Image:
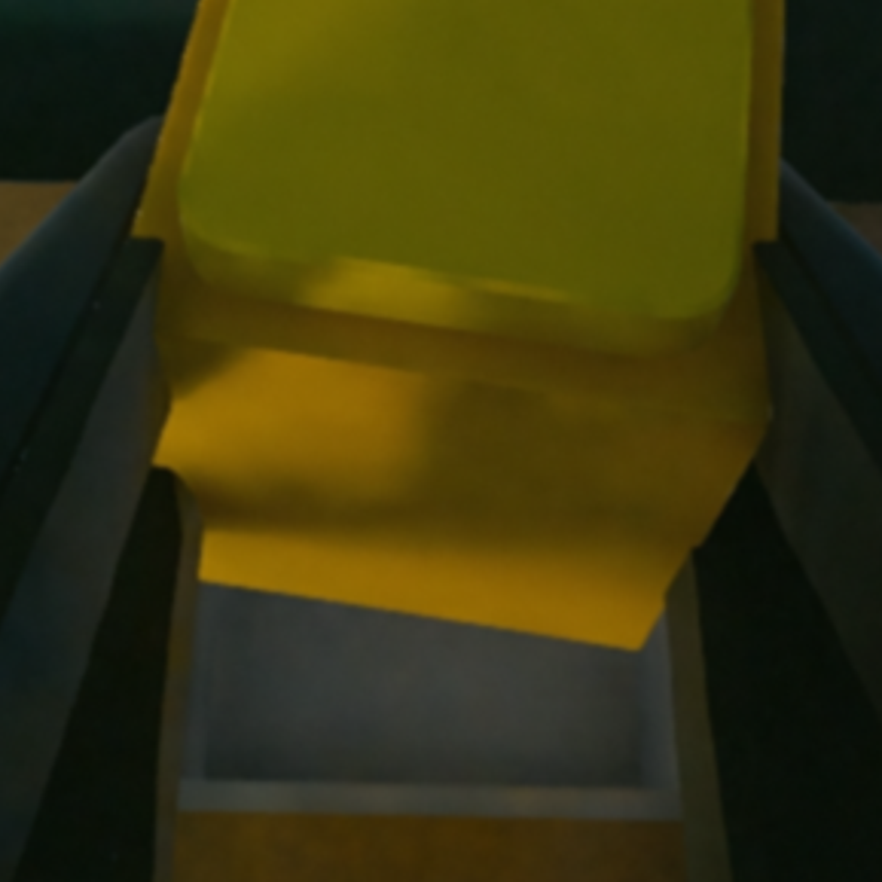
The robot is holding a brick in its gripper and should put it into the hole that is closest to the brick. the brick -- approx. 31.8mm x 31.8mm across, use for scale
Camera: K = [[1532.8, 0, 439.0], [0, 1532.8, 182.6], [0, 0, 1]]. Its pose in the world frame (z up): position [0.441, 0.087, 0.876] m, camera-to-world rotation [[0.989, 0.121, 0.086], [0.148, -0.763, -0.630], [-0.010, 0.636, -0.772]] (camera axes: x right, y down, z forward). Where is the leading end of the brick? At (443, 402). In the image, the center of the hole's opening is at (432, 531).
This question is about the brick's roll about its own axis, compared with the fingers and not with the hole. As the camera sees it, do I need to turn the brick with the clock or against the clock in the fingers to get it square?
against
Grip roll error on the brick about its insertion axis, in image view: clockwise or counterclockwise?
clockwise
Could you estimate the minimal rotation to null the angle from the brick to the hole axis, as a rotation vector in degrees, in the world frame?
[0, 0, 1]
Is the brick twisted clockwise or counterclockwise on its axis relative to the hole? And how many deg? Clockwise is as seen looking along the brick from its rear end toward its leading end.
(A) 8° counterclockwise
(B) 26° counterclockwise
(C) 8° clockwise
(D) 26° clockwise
C
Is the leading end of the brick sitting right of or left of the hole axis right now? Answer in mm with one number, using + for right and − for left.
0
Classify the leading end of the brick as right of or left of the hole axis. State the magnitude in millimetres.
0 mm
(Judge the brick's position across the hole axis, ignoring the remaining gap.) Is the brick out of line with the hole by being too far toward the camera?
No
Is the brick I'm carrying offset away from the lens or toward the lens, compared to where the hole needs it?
It's offset away from the lens.
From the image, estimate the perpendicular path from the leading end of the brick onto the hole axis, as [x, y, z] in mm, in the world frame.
[-0.2, -1.9, 5.8]
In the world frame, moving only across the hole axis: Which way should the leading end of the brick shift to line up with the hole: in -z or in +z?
+z
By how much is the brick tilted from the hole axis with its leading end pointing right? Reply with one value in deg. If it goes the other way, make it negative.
-1
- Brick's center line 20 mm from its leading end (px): (458, 272)
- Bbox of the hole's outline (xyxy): [165, 312, 688, 790]
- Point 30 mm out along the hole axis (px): (444, 362)
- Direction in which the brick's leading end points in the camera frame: [-0.05, 0.53, 0.85]
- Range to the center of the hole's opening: 12.2 cm
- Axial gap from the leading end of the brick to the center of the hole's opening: 11 mm
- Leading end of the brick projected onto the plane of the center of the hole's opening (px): (439, 458)
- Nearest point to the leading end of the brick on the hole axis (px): (435, 480)
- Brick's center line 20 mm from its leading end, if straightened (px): (452, 270)
